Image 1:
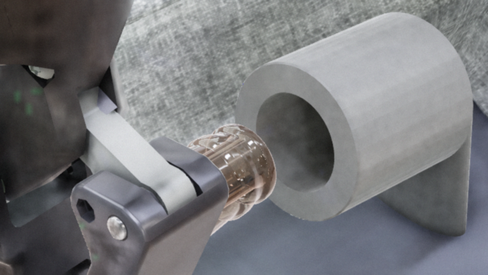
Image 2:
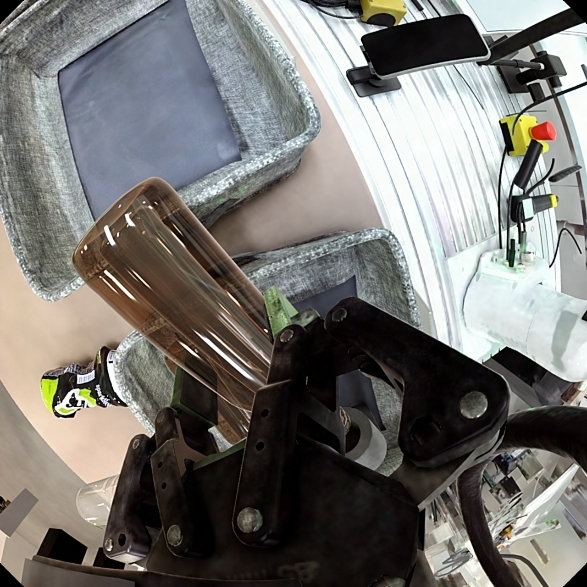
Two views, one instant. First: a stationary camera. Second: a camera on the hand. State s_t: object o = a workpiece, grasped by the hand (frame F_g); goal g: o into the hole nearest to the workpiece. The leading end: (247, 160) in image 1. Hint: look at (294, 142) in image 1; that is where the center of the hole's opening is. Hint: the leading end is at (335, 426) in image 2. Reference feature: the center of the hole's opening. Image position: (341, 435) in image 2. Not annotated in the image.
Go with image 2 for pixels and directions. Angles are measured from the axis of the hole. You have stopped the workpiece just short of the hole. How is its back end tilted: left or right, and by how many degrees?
Left, 4°

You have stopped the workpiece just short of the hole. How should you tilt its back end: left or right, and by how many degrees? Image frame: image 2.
Right, 4°

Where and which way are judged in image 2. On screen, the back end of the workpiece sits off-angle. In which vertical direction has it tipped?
Up

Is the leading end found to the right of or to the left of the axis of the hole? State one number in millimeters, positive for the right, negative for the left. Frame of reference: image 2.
2.3

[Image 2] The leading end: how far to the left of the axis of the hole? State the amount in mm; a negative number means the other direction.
-2.3

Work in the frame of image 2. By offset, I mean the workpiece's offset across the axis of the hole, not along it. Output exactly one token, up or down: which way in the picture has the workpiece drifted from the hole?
up

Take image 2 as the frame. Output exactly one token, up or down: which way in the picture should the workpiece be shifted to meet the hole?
down

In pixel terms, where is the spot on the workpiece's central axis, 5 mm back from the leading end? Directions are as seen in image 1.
(236, 167)

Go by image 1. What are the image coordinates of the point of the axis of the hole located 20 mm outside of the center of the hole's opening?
(250, 163)

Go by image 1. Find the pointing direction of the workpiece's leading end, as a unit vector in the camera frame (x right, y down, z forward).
[0.66, -0.40, 0.64]

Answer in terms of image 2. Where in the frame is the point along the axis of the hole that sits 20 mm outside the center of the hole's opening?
(332, 428)

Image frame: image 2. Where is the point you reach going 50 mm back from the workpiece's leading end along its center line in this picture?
(301, 399)

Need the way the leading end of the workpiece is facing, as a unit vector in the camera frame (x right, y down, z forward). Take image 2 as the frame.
[0.54, 0.67, 0.51]

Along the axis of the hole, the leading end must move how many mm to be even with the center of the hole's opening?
17.8 mm

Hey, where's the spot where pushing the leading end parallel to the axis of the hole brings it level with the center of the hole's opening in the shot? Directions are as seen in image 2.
(343, 432)

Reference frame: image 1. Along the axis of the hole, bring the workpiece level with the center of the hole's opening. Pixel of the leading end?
(286, 141)
